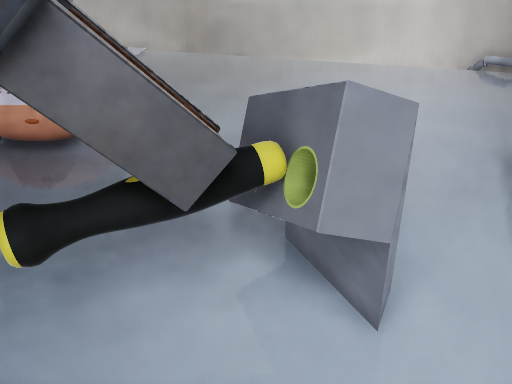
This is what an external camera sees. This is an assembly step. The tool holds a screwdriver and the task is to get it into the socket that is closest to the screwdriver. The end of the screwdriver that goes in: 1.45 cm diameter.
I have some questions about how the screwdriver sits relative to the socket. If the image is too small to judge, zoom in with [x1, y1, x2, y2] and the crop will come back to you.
[220, 70, 360, 210]
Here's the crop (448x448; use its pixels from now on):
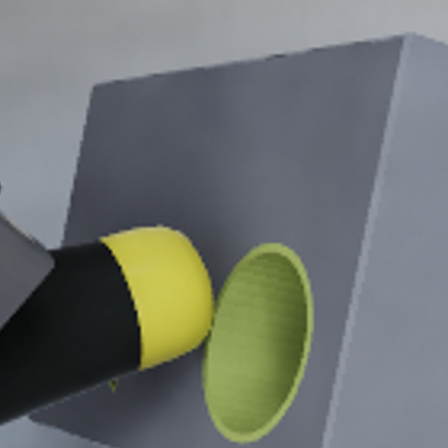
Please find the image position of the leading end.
[199, 280]
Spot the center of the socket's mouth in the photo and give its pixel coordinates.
[254, 342]
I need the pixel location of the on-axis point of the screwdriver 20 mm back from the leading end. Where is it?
[12, 337]
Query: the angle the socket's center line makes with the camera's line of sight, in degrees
59.4°
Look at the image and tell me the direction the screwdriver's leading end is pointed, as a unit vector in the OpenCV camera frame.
[0.92, -0.29, 0.27]
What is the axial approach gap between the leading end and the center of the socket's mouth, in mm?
1.7 mm
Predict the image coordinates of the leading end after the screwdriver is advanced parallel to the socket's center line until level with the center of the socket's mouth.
[214, 283]
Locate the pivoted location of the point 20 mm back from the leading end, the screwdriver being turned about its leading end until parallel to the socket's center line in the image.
[17, 240]
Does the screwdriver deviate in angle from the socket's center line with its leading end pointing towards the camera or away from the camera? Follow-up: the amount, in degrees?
towards, 6.3°
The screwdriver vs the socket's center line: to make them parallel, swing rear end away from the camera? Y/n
no
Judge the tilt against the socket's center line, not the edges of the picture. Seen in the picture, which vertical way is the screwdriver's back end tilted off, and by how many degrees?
Down, 27.3°
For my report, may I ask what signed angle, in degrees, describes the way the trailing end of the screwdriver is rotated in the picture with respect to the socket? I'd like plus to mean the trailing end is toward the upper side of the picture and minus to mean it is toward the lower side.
-27.3°
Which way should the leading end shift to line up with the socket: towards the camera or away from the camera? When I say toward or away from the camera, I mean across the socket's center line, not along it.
towards
